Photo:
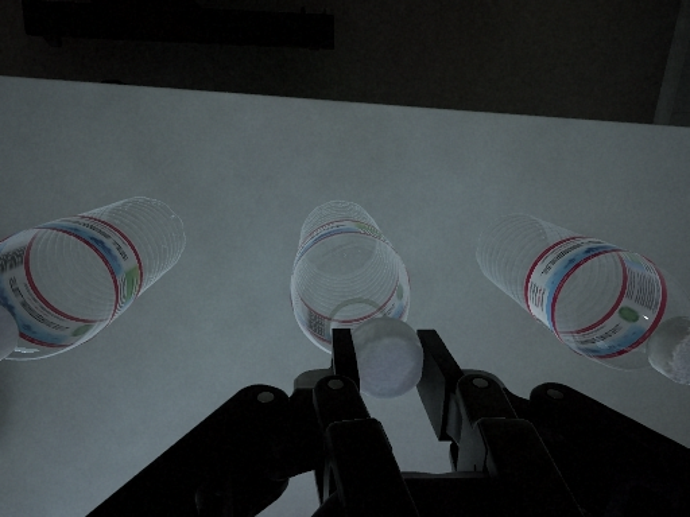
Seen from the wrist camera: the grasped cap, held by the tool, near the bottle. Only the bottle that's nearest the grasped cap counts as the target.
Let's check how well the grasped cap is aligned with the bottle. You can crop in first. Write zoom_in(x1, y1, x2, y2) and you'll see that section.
zoom_in(300, 260, 470, 430)
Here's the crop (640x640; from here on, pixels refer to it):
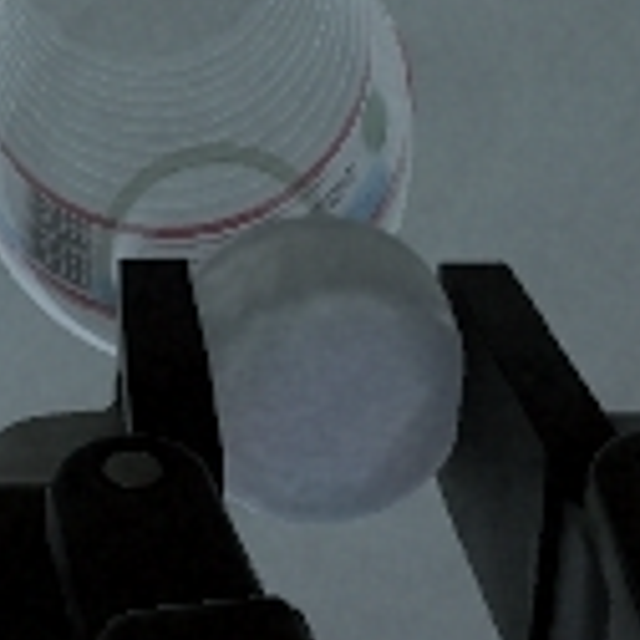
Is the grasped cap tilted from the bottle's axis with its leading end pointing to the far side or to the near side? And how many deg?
2° to the near side
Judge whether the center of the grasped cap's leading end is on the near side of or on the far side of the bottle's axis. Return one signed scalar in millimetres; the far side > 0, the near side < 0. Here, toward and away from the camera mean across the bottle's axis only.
-0.6
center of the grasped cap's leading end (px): (309, 342)
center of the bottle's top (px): (225, 300)
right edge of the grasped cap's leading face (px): (448, 308)
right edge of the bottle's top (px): (326, 274)
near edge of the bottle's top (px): (201, 207)
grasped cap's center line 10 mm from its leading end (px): (324, 395)
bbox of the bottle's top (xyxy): [122, 204, 329, 393]
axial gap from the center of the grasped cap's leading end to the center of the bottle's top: 14.6 mm
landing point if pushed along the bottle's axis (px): (290, 279)
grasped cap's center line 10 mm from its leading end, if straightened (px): (325, 392)
